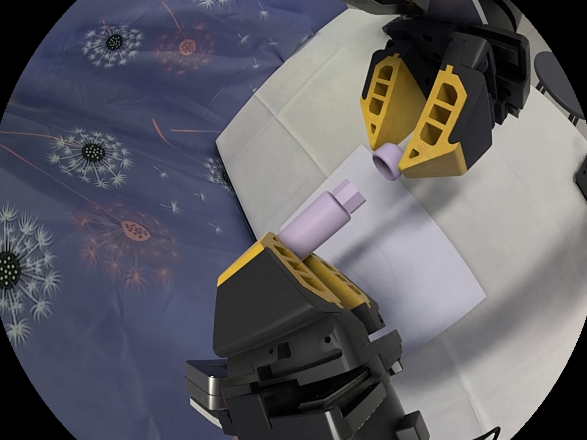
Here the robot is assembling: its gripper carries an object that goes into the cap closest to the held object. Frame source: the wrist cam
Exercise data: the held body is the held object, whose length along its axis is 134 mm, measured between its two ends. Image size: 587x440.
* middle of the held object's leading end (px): x=356, y=189
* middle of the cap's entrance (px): x=382, y=167
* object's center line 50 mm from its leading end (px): x=292, y=246
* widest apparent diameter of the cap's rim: 30 px
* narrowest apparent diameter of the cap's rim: 10 px
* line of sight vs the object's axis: 89°
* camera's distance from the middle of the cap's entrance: 13.3 cm
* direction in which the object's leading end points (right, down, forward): [0.70, -0.65, -0.29]
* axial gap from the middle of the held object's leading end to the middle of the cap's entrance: 23.3 mm
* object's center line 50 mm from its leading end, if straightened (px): x=285, y=245

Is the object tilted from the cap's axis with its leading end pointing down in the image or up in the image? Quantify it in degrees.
up, 3°

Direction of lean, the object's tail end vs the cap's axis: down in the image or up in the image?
down

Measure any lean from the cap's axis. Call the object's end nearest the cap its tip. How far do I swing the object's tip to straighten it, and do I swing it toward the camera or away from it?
10°, away from the camera

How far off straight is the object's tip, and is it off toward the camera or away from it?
10°, toward the camera

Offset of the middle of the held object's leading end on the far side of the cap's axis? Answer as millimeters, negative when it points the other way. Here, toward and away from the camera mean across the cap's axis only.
-9.0

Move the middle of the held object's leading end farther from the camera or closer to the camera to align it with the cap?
farther
